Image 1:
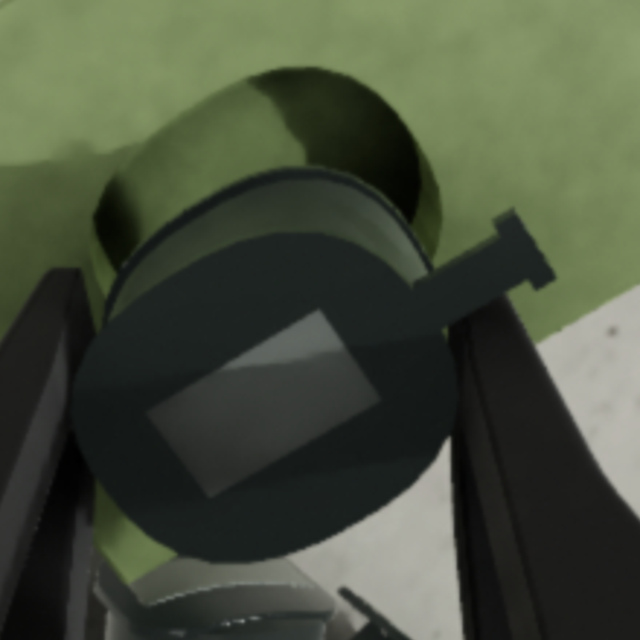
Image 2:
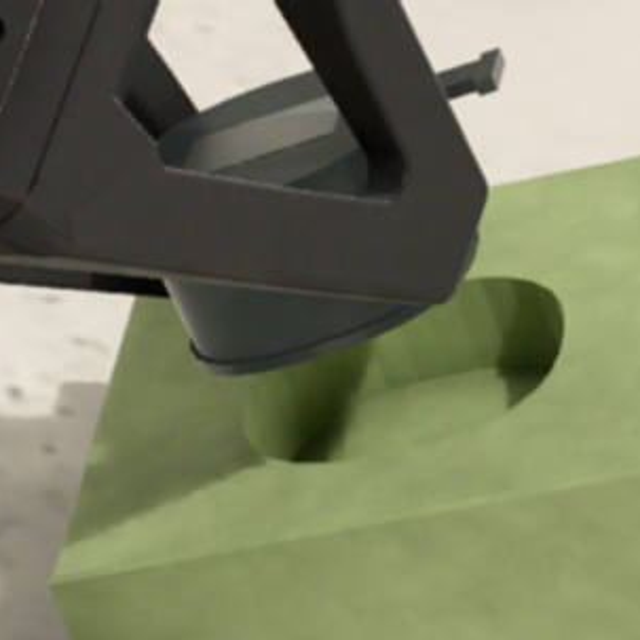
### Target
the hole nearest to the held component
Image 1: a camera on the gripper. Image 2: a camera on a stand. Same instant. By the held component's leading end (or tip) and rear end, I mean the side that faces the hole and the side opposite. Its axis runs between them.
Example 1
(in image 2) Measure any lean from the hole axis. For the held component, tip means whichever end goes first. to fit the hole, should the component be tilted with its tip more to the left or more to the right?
left
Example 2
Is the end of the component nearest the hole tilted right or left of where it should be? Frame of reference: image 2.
right
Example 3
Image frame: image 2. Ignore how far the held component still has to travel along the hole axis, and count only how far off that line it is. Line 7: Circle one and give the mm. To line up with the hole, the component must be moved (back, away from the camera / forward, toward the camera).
Back, away from the camera, 2 mm
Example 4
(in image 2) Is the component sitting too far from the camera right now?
No
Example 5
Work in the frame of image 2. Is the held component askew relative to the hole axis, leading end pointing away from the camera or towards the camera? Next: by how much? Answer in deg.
towards, 7°
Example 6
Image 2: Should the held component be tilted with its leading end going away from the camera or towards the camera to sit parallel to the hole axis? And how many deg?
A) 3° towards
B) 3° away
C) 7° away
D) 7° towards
C
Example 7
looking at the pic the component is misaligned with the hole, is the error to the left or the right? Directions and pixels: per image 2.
to the left
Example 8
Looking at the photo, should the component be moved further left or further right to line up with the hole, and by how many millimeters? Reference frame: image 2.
Further right, 4 mm
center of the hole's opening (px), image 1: (267, 233)
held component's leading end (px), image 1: (272, 319)
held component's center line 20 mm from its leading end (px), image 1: (262, 404)
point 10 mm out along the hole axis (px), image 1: (276, 267)
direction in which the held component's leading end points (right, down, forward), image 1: [0.06, -0.36, 0.93]
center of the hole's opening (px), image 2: (403, 368)
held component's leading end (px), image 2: (337, 295)
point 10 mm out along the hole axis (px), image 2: (374, 295)
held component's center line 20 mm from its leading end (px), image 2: (263, 139)
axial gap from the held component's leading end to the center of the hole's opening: 13 mm
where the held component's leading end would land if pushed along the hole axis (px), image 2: (374, 390)
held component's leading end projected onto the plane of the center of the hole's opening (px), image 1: (260, 271)
